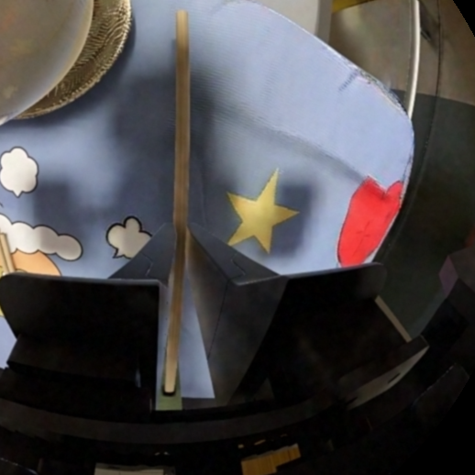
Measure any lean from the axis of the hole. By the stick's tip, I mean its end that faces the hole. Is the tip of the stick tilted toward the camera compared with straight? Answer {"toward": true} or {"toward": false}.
{"toward": true}

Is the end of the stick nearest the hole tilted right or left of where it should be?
right

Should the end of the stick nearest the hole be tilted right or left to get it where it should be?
left
